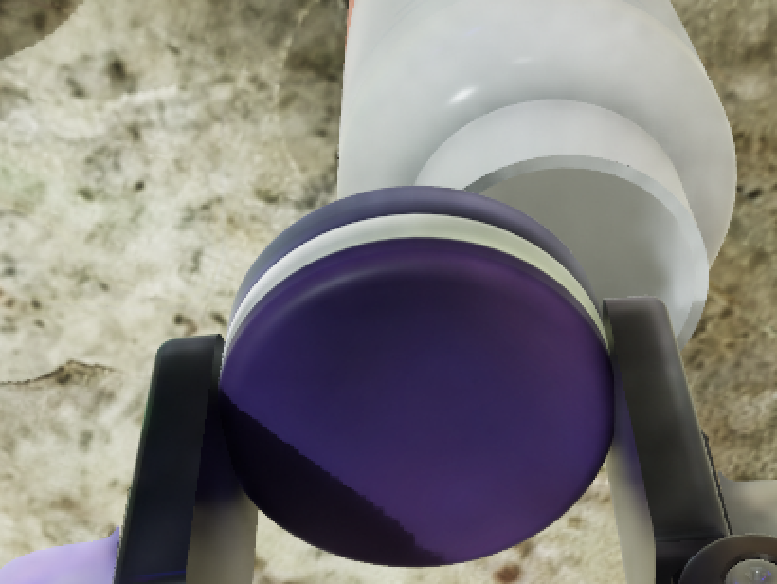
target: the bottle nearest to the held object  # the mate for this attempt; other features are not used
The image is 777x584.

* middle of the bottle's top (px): (558, 292)
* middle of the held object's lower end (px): (417, 347)
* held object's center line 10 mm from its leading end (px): (419, 404)
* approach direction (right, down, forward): [-0.08, -0.56, 0.83]
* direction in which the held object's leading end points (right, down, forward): [-0.07, -0.58, 0.81]
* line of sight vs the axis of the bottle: 33°
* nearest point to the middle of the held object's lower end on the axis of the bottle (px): (565, 326)
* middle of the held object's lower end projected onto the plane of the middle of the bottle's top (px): (416, 312)
